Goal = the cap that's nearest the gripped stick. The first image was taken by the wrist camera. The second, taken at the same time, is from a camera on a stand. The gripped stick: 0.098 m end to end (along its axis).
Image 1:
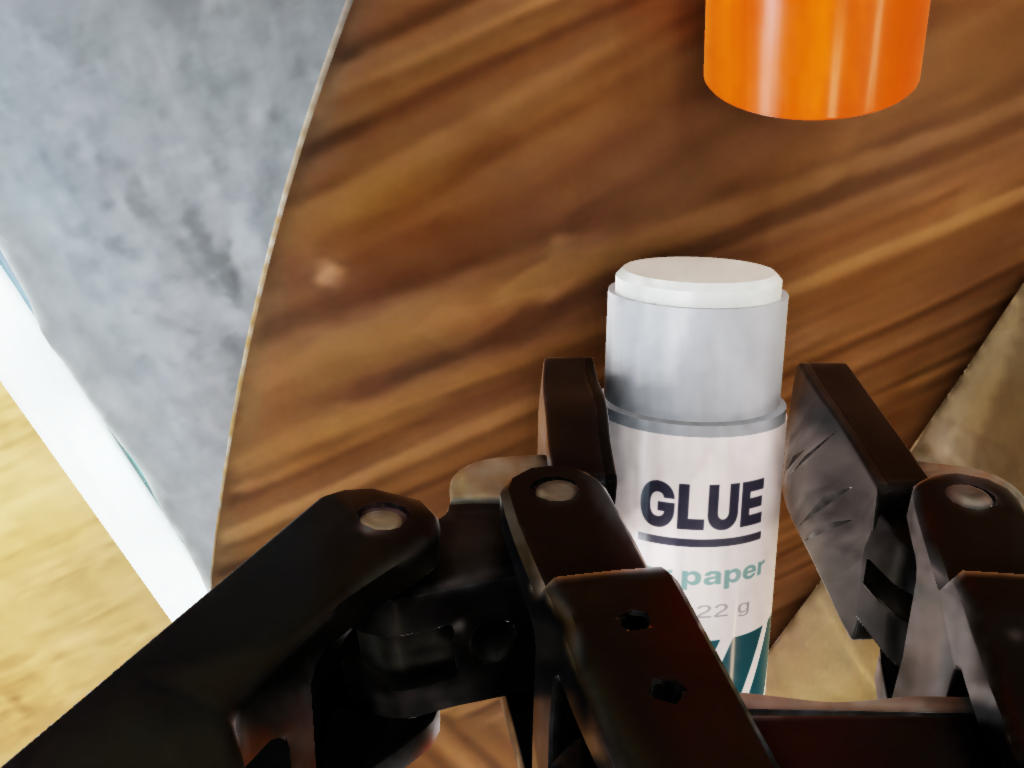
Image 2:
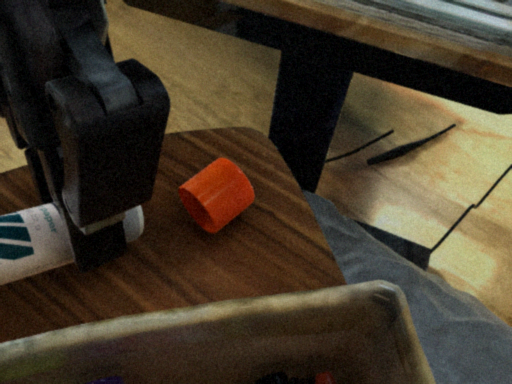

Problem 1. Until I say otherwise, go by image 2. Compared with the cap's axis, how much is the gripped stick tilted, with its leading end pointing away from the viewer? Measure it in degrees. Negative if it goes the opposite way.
+13
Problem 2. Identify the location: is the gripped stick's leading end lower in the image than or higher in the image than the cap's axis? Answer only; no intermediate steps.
Higher
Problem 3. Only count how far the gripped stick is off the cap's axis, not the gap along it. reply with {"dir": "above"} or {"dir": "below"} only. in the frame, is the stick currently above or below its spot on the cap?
{"dir": "above"}
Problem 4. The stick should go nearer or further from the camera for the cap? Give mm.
Nearer, 4.3 mm.
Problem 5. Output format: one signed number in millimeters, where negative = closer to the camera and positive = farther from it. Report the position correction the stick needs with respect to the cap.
-4.3
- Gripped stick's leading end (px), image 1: (698, 267)
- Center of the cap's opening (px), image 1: (810, 74)
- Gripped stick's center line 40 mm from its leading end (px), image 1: (683, 541)
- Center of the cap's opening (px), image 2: (196, 210)
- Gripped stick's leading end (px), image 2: (133, 212)
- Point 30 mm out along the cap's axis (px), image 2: (145, 250)
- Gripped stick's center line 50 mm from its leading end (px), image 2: (22, 244)
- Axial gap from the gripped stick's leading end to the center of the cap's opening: 22.7 mm
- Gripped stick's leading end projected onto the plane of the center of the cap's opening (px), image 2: (172, 183)
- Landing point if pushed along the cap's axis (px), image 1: (701, 112)
